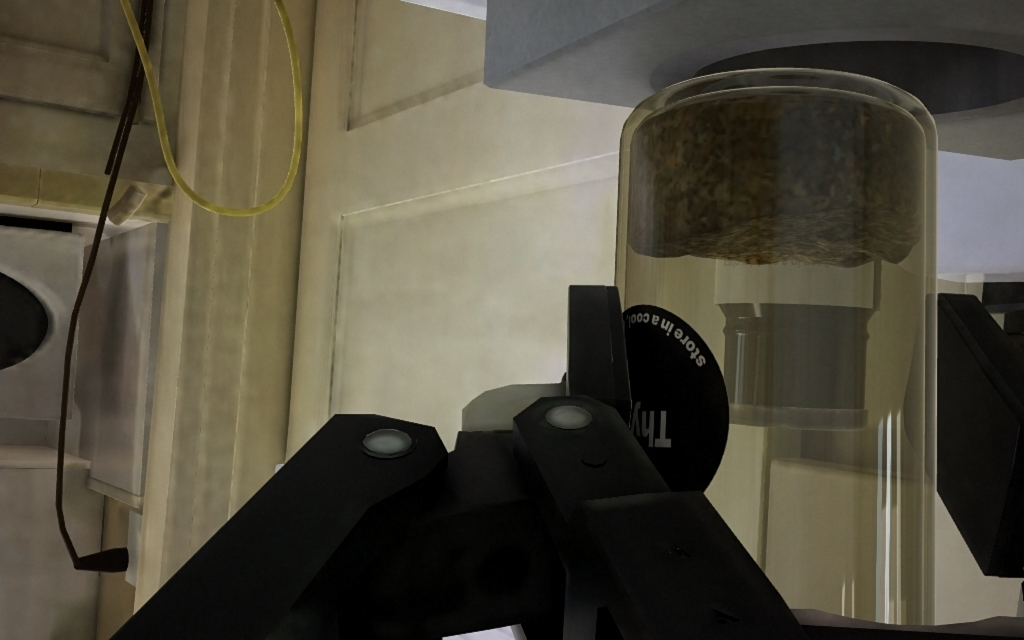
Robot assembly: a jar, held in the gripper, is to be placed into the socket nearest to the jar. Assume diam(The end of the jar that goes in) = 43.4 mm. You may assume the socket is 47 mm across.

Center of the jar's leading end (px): (775, 109)
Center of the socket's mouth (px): (863, 84)
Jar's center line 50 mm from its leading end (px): (767, 467)
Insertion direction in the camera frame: [0.04, -1.00, 0.02]
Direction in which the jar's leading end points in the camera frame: [0.05, -0.99, 0.13]
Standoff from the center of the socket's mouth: 3 mm
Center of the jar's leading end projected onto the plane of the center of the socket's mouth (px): (776, 89)
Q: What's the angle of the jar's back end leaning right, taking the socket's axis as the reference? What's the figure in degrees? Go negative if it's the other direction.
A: 1
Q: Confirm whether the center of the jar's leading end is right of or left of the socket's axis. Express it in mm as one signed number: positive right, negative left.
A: -12
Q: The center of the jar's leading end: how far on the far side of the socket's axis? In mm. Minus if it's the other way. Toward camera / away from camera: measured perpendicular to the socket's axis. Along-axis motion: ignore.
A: 2
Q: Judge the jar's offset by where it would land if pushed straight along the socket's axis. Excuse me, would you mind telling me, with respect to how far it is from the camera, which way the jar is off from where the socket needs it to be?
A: Too far from the camera
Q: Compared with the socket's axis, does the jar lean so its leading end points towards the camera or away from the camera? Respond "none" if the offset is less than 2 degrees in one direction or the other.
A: Away
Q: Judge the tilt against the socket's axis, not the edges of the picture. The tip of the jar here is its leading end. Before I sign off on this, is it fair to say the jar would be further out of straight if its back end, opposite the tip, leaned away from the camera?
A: No
